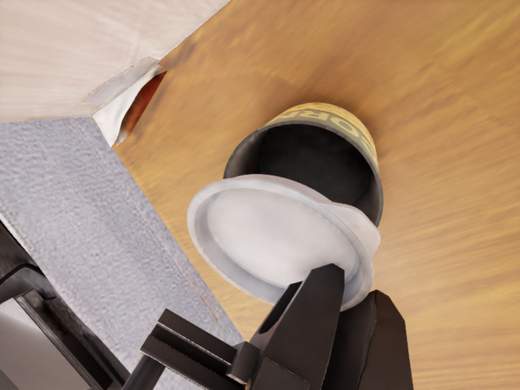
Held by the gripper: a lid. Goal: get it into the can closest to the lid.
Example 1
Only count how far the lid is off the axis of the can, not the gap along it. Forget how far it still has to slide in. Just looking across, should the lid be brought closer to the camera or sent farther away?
closer

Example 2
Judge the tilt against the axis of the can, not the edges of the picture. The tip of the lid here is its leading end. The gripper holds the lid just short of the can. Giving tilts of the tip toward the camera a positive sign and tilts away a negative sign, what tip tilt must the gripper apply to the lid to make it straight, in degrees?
-19.3°

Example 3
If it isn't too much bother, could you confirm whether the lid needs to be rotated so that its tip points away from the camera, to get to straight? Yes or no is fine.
Yes

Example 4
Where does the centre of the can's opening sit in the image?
(296, 201)

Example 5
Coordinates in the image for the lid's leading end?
(279, 239)

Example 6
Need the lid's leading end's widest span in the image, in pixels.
167 px

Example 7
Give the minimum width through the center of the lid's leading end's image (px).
101 px

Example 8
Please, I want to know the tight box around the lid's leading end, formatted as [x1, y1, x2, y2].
[206, 173, 363, 289]

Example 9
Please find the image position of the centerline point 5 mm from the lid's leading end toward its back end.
(274, 249)

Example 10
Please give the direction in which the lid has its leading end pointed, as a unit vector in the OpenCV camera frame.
[0.38, -0.63, 0.67]

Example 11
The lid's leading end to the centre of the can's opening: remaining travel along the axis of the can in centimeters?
1.8 cm

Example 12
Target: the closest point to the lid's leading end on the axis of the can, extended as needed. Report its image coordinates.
(287, 221)

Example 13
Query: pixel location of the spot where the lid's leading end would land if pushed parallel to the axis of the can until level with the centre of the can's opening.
(289, 217)
